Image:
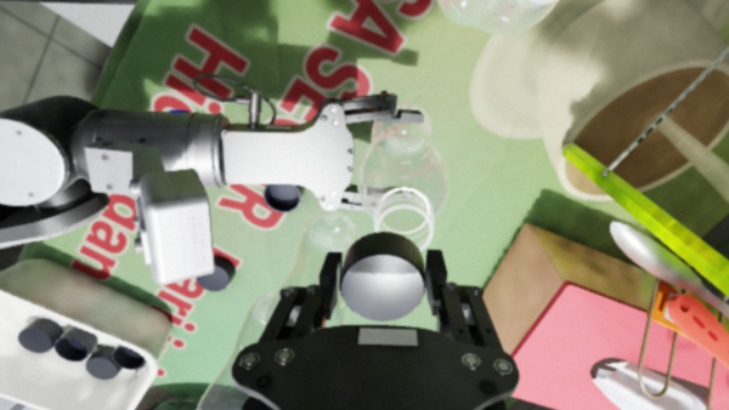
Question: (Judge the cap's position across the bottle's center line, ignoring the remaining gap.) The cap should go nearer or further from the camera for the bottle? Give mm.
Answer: Nearer, 5.4 mm.
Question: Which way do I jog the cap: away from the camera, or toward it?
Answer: toward
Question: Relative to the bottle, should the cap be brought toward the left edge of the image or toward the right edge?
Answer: It should be brought toward the right edge.
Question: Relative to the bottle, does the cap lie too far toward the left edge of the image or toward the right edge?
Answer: It lies too far toward the left edge.
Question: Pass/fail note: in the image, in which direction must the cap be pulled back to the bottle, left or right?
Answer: Right
